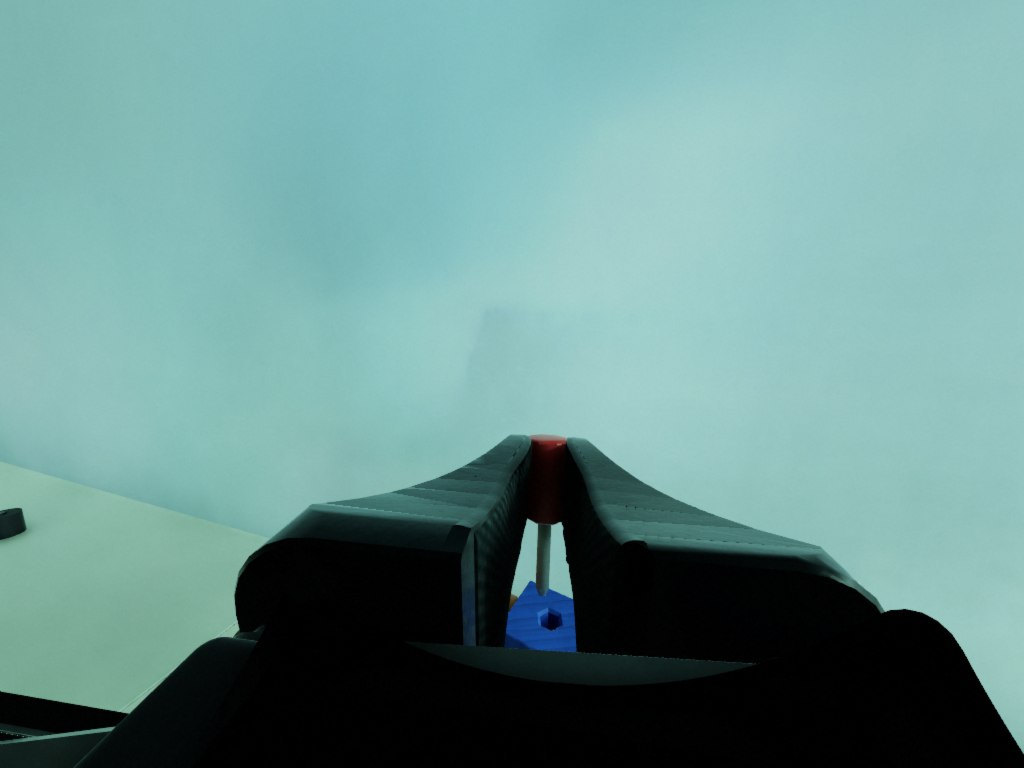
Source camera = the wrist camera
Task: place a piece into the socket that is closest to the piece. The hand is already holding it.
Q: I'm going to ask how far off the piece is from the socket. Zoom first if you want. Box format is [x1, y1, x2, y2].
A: [430, 470, 610, 650]
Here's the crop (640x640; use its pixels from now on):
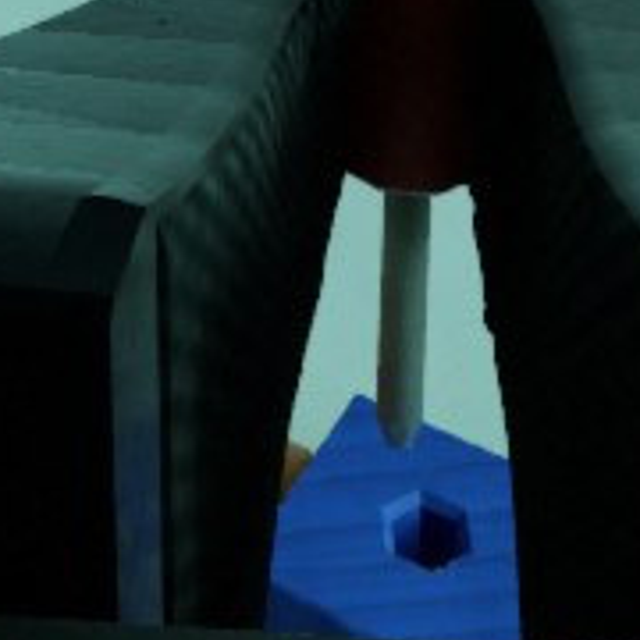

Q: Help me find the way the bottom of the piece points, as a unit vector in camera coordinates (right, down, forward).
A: [-0.04, 1.00, 0.01]

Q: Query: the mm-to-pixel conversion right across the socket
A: 12.0

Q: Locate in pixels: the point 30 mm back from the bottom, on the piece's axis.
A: [411, 95]

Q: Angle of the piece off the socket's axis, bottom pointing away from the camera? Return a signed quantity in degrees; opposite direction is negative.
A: -9

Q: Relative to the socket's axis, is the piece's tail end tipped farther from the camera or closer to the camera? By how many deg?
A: Farther, 9 degrees

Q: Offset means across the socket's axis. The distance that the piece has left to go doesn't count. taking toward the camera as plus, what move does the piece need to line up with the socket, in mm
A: +1.6 mm

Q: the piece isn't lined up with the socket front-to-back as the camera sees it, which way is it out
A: back, away from the camera

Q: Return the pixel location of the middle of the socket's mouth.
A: [426, 529]

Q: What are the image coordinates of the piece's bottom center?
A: [398, 444]

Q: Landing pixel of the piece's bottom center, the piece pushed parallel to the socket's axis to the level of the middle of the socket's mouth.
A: [395, 508]

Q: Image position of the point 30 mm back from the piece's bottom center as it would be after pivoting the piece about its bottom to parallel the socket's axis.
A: [413, 119]

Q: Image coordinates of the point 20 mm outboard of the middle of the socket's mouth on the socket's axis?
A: [437, 317]

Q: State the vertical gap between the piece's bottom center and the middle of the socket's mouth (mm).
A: 6.4 mm

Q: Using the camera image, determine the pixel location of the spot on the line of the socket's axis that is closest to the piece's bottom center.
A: [430, 463]

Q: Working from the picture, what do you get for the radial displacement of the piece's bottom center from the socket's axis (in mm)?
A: 3.2 mm
